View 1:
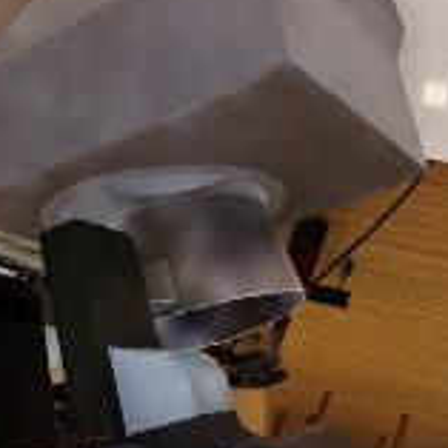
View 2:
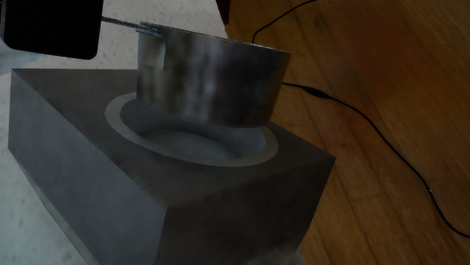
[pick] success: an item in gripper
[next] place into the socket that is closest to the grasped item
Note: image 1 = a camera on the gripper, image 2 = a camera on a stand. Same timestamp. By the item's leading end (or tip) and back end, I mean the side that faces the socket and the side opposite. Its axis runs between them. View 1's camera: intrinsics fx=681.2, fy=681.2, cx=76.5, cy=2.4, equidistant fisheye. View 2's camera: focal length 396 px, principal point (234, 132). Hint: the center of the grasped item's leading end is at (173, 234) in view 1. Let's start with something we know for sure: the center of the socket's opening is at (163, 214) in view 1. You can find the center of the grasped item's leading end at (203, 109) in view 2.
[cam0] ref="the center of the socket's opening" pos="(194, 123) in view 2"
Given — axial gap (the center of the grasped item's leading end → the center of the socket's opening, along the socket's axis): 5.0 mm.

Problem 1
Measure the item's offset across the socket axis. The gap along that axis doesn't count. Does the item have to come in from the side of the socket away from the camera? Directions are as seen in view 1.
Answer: Yes

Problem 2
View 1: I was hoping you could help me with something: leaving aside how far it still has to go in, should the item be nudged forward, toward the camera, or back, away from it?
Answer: forward

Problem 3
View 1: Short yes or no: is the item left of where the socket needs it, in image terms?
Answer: No

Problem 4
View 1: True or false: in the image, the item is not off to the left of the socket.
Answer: True

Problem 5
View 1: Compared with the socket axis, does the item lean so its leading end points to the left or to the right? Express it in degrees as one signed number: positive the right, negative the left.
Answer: -9

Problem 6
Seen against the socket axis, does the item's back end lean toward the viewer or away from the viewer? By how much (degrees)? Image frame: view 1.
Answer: 1° toward
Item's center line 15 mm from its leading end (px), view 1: (187, 286)
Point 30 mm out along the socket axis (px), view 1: (171, 324)
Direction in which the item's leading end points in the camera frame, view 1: [-0.17, -0.75, 0.64]
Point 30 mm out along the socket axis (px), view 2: (212, 45)
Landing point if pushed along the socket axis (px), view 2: (201, 121)
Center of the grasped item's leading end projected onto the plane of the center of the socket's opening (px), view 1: (172, 216)
